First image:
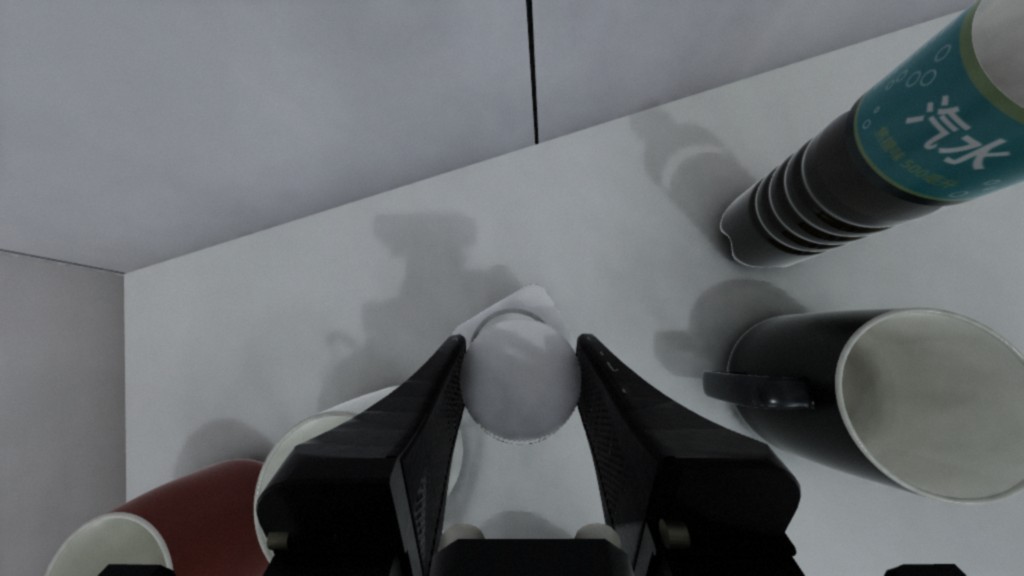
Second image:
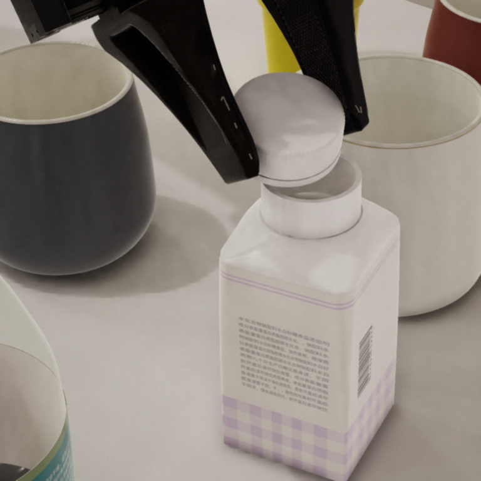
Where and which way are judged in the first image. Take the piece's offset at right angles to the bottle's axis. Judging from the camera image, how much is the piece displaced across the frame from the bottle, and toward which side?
3.9 mm toward the right
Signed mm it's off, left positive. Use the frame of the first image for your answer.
-3.9 mm
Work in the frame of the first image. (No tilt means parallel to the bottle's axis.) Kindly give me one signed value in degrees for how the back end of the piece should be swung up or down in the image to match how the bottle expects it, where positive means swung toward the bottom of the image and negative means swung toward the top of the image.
+17°
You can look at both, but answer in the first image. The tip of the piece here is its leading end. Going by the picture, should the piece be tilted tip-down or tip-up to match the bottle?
tip-up
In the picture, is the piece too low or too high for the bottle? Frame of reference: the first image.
It's too low in the picture.
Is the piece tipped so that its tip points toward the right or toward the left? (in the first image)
Its tip points toward the left.
